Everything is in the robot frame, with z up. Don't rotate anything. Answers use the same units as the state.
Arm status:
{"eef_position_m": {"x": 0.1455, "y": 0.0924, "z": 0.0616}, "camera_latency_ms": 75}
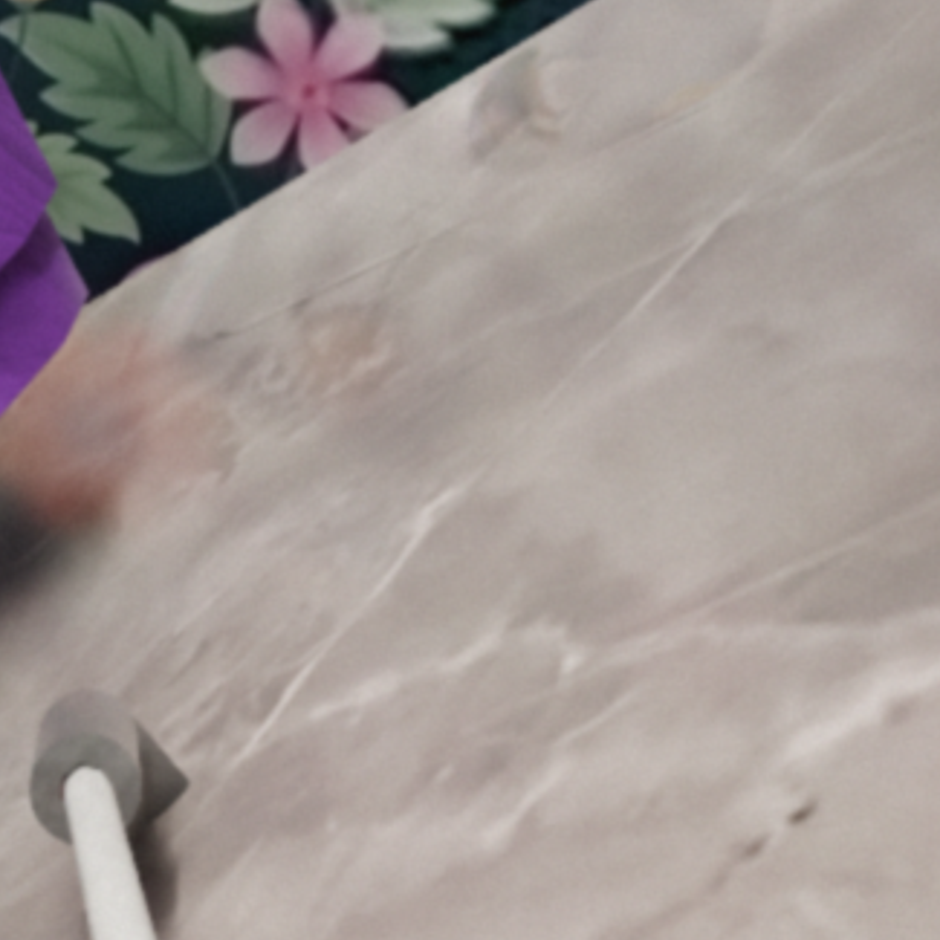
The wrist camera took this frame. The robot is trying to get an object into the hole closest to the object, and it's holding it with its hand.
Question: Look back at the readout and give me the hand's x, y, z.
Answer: {"x": 0.1455, "y": 0.0924, "z": 0.0616}

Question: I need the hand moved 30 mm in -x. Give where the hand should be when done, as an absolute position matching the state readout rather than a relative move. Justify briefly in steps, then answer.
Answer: Now at {"x": 0.1455, "y": 0.0924, "z": 0.0616}
Move by {"x": -0.0300, "y": 0.0000, "z": 0.0000}
x: 0.1455 - 0.0300 = 0.1155
y: 0.0924 + 0.0000 = 0.0924
z: 0.0616 + 0.0000 = 0.0616
=> {"x": 0.1155, "y": 0.0924, "z": 0.0616}
